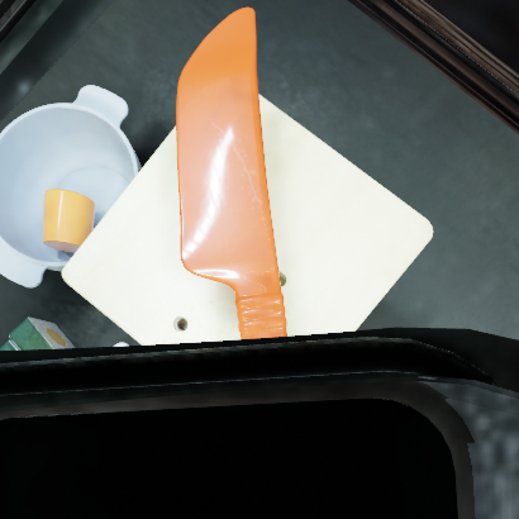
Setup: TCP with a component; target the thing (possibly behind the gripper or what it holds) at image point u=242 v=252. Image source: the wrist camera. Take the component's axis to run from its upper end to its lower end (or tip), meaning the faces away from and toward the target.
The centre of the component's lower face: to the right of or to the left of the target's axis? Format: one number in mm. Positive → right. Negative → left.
6.9

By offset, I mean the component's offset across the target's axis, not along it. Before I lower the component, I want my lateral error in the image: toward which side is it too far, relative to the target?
The right.

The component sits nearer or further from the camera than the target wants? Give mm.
Nearer, 11.6 mm.

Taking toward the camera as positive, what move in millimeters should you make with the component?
-11.6 mm

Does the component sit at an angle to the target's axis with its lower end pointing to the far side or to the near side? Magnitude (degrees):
4° to the far side

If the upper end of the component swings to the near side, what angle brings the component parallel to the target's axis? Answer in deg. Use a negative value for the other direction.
-4
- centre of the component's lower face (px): [255, 246]
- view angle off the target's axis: 19°
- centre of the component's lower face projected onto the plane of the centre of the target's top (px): [259, 269]
